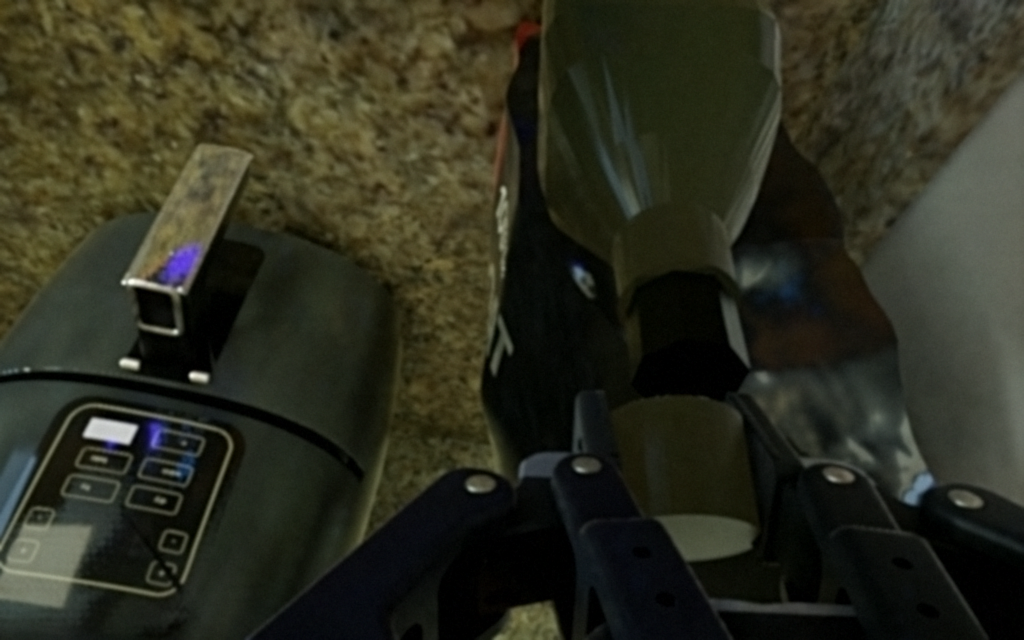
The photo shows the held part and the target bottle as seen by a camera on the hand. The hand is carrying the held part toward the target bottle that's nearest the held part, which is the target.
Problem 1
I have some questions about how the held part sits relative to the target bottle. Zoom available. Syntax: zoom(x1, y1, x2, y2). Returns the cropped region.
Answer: zoom(520, 270, 840, 590)
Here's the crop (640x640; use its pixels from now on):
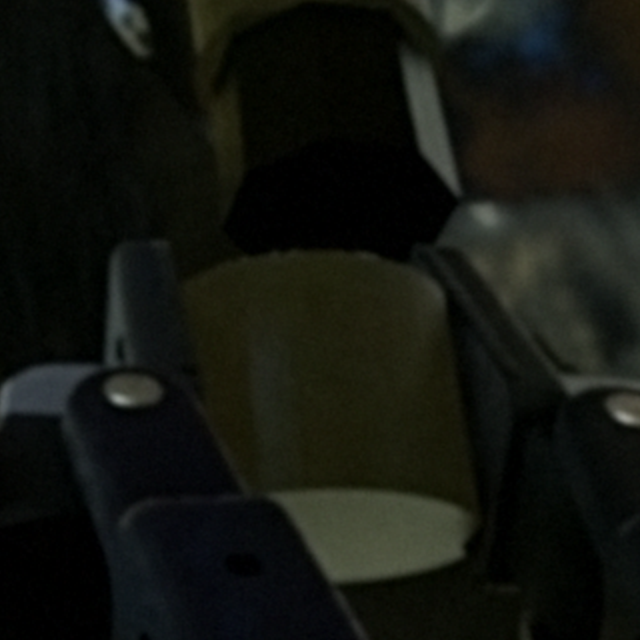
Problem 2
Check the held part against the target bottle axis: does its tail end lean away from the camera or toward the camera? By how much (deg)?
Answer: away, 9.1°
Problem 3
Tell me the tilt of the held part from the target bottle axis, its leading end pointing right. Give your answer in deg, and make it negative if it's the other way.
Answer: 1.1
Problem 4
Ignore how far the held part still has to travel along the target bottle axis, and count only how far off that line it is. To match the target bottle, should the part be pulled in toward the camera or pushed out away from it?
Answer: Pulled in
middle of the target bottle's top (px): [339, 215]
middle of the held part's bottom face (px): [297, 313]
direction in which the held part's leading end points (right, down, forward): [0.04, -0.83, 0.56]
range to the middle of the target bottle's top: 16.1 cm
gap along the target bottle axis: 9 mm
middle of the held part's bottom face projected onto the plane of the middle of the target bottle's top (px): [289, 248]
